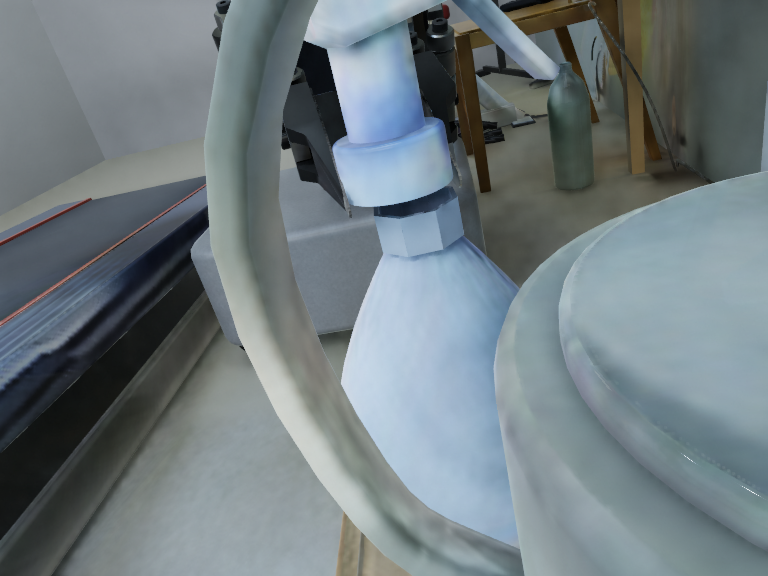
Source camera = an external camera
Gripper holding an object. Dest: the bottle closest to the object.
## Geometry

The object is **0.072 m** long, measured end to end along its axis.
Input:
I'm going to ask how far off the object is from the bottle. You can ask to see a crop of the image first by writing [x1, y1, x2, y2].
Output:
[220, 0, 550, 330]
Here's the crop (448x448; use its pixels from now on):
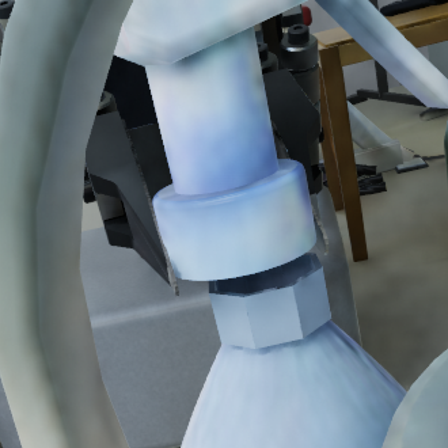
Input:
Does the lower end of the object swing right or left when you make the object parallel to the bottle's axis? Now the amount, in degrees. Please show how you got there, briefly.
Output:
Lower end at (242, 252)
30 mm back along its center line: (211, 108)
If it were straight, that would be at (209, 109)
The difference has a component of 2.5 px right
At about 5.05 px/mm, that's 2.5 / 5.05 = 0.5 mm
Its top leans asin(0.5 / 30) = 1° that way, so its lower end points left
So: Right, 1 degree
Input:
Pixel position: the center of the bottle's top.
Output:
(263, 272)
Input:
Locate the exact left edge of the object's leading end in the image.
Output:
(169, 268)
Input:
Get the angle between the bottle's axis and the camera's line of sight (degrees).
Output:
71 degrees
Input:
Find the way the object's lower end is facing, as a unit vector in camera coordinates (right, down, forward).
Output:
[0.21, 0.88, 0.43]
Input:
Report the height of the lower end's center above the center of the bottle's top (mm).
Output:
6.4 mm
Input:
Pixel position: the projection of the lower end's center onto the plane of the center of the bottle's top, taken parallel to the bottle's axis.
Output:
(248, 280)
